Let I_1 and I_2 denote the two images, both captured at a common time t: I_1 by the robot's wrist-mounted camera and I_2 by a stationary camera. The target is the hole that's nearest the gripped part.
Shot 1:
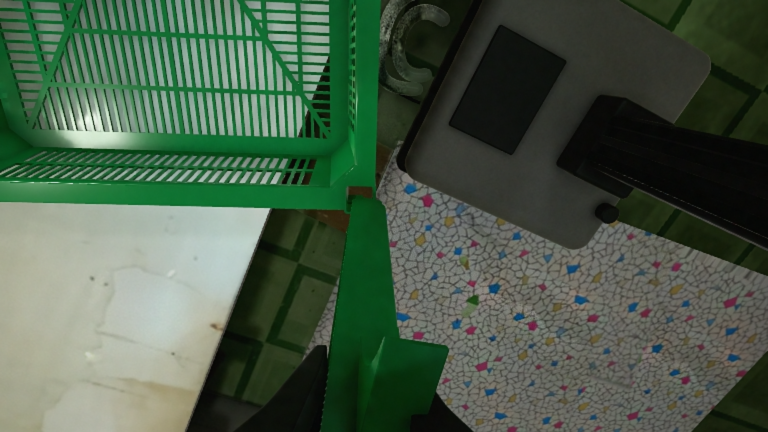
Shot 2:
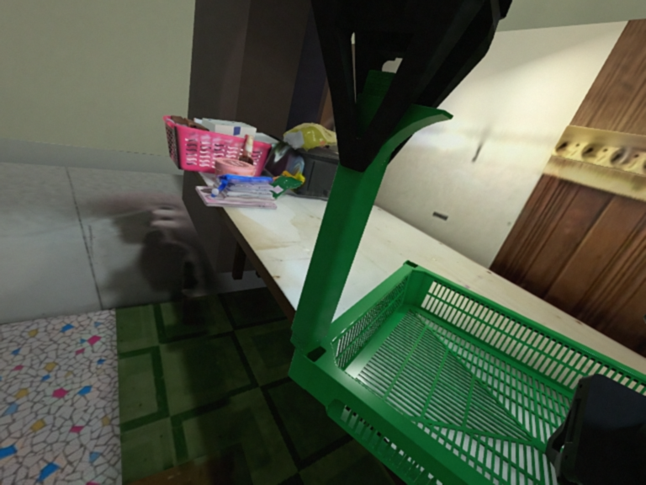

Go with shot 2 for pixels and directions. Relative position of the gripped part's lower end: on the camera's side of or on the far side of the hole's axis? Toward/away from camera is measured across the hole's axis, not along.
camera's side
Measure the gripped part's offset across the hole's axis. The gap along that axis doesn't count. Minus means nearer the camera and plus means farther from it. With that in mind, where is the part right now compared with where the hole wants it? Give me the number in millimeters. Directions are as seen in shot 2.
-2 mm
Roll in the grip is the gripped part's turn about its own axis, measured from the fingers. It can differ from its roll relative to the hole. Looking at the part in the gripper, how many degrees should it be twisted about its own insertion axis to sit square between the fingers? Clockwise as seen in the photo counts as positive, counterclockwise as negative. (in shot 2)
-10.2°
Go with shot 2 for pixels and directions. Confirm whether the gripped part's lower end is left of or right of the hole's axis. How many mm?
6 mm left
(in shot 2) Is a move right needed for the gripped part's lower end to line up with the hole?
yes
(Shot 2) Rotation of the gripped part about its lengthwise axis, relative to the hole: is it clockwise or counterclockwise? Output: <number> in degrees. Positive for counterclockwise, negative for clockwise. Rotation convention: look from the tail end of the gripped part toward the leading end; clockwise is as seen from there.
-9.8
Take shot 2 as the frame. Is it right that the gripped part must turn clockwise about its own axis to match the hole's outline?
no
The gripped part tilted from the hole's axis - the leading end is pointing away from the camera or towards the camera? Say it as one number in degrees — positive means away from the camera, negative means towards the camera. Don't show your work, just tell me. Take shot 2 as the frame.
0.0
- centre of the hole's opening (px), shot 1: (359, 199)
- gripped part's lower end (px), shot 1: (366, 210)
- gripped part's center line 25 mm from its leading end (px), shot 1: (366, 227)
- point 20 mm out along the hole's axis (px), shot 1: (358, 211)
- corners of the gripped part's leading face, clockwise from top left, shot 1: (356, 195), (382, 200), (377, 225), (351, 220)
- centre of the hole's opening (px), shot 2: (311, 350)
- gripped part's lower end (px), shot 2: (304, 343)
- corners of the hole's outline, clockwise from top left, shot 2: (296, 349), (309, 338), (326, 350), (314, 362)
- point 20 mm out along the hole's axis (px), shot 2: (318, 328)
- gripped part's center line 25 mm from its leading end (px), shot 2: (313, 316)
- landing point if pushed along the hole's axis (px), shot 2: (302, 348)
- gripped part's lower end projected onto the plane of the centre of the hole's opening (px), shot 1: (366, 207)
